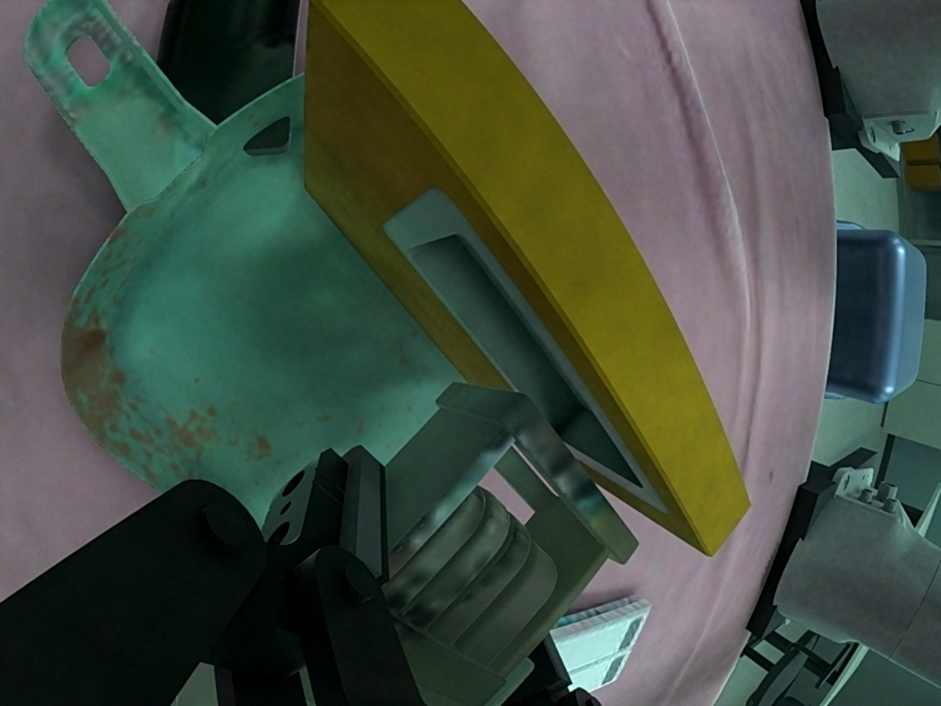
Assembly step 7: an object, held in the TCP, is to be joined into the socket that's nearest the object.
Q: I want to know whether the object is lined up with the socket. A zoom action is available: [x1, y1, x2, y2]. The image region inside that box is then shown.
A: [150, 126, 730, 706]
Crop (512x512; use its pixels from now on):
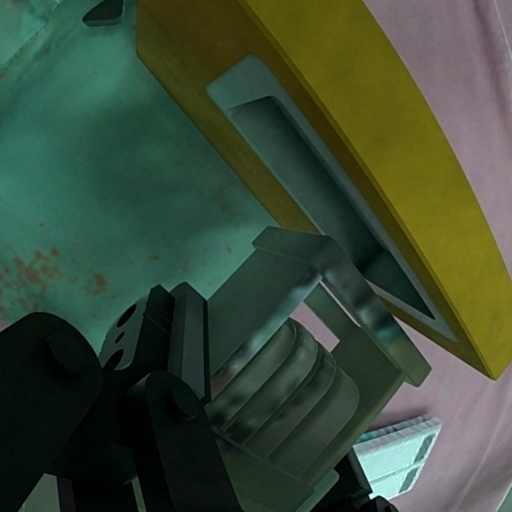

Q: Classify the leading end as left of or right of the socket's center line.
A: Right

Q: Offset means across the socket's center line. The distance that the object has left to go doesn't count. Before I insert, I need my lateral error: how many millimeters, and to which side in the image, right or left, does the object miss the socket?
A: 18.7 mm, right

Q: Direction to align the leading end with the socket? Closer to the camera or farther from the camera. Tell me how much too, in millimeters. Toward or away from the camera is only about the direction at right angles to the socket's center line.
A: 23.4 mm closer

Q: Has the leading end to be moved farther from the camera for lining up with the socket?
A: No

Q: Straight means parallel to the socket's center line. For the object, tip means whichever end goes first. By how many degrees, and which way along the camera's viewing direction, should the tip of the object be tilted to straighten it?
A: 9.3° toward the camera

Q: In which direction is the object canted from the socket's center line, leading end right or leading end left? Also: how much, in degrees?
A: 4.8° left

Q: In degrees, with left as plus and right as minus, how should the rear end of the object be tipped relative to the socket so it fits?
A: +4.8°

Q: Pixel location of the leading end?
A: [353, 301]

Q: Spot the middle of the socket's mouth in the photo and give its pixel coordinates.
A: [330, 213]

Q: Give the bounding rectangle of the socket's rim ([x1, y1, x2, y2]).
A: [224, 93, 438, 322]

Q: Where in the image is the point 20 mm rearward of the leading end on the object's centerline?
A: [305, 359]

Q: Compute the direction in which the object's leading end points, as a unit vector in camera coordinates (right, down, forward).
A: [0.65, -0.68, 0.34]

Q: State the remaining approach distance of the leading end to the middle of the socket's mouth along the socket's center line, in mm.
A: 7.1 mm

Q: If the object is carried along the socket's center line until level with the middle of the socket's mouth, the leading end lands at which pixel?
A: [372, 282]

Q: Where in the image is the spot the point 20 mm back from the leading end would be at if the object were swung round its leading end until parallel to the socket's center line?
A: [300, 353]

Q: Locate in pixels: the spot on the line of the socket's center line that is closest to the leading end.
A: [306, 236]
